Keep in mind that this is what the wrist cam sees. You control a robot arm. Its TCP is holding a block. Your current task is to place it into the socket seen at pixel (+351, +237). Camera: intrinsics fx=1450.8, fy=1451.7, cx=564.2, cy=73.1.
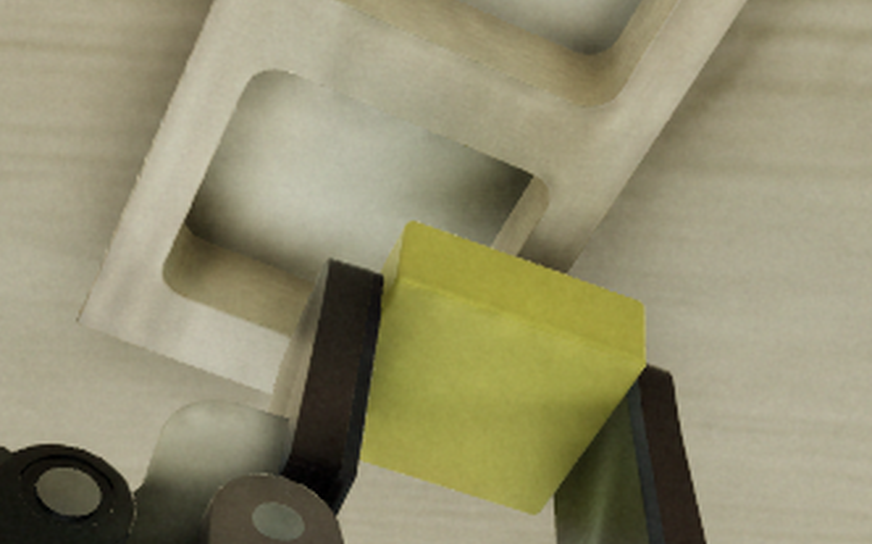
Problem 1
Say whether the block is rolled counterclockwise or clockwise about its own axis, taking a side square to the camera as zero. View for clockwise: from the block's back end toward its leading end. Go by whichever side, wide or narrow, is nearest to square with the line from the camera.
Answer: clockwise
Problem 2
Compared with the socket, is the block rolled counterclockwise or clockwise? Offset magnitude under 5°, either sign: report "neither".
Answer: neither
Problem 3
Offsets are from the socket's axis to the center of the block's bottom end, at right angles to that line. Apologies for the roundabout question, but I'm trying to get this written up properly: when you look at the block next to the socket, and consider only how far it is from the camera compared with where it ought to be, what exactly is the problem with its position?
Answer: It's too far from the camera
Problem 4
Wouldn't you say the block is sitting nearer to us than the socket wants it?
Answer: No
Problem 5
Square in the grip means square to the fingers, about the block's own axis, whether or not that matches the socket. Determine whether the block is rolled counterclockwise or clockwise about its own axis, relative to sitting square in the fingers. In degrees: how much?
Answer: counterclockwise, 0.2°
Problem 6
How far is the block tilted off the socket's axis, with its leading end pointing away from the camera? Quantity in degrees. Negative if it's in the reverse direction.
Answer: -3.3
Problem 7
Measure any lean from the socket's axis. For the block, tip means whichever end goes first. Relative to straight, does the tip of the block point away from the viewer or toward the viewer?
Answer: toward
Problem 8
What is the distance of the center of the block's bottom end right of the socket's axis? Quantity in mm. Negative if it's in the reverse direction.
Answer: +18
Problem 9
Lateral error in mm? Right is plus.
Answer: 18 mm
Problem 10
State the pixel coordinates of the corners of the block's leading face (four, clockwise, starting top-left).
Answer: (408, 213), (648, 299), (541, 452), (320, 380)
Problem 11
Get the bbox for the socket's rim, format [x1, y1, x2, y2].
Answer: [152, 59, 561, 389]
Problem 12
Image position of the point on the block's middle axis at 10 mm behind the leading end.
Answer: (473, 402)
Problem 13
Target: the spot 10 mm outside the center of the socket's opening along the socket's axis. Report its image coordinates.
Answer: (340, 289)
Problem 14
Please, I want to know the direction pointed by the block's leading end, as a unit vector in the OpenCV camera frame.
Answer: [0.03, -0.58, 0.81]
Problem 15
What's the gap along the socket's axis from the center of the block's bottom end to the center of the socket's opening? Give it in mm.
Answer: 8 mm
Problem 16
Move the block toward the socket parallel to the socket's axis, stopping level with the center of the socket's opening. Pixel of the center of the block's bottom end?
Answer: (483, 301)
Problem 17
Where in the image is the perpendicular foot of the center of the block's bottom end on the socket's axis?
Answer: (343, 276)
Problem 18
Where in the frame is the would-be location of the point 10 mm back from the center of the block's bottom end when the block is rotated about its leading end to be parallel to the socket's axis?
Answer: (474, 398)
